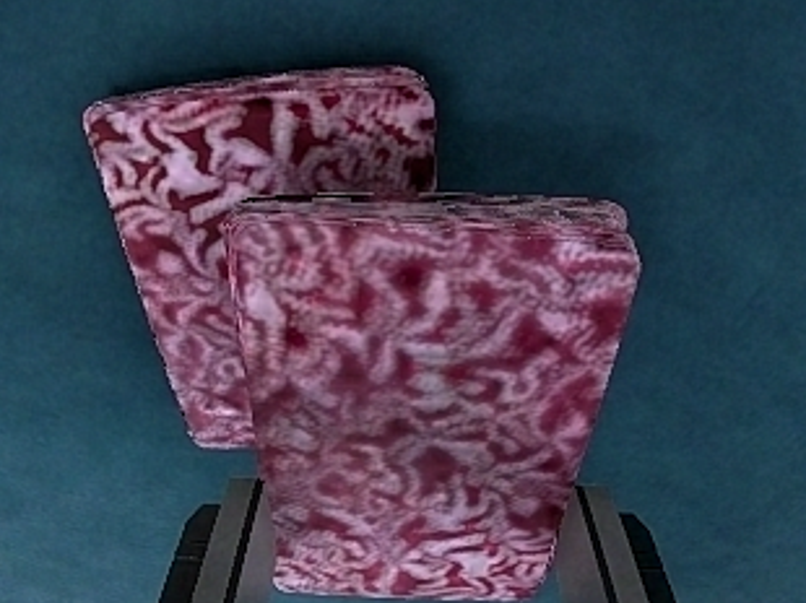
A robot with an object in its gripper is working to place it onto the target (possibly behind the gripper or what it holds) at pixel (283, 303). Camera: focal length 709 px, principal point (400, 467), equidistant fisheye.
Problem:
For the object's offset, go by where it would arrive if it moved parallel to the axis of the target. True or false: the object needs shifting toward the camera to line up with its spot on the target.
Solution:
True
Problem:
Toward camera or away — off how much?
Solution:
6 mm away from the camera.
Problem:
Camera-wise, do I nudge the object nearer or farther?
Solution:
nearer
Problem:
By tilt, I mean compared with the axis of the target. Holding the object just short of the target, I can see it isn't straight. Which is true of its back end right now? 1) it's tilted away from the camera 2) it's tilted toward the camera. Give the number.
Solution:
2
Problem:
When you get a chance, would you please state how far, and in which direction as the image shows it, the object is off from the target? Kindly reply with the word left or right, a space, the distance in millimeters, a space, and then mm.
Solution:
right 27 mm
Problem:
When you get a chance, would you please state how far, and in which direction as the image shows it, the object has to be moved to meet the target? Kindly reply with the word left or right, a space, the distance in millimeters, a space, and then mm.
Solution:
left 27 mm
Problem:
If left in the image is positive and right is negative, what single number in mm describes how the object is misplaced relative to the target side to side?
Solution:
-27 mm
